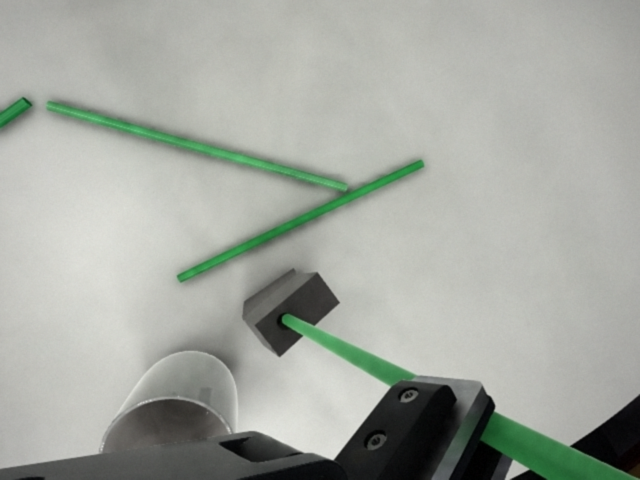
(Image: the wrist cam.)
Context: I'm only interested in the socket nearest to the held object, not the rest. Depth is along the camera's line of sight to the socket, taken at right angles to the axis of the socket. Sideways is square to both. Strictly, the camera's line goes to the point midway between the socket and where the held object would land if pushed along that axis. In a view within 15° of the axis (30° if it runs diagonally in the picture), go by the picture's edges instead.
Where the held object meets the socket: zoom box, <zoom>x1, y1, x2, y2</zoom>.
<zoom>220, 260, 320, 360</zoom>
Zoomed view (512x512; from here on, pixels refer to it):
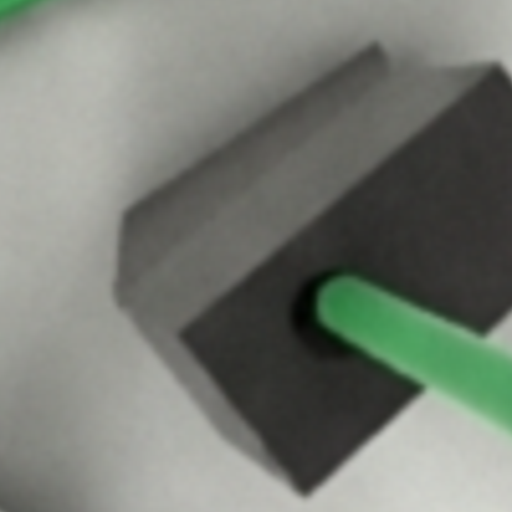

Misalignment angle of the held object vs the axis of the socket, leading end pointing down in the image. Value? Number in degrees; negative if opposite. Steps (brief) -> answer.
Leading end at [344, 304]
50 mm back along its center line: [469, 370]
If it were straight, that would be at [464, 343]
The difference has a component of 24.1 px down in the image
At about 9.15 px/mm, that's 24.1 / 9.15 = 2.6 mm
Its back end leans asin(2.6 / 50) = 3° that way, so its leading end points up in the image
=> -3
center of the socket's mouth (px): [334, 314]
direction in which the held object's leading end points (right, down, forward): [-0.37, 0.06, 0.93]

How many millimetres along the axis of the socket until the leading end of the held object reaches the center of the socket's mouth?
Unclear from this far: about 0 to 11 mm. A closer look would help.
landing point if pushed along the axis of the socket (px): [338, 302]
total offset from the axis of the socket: 1.8 mm
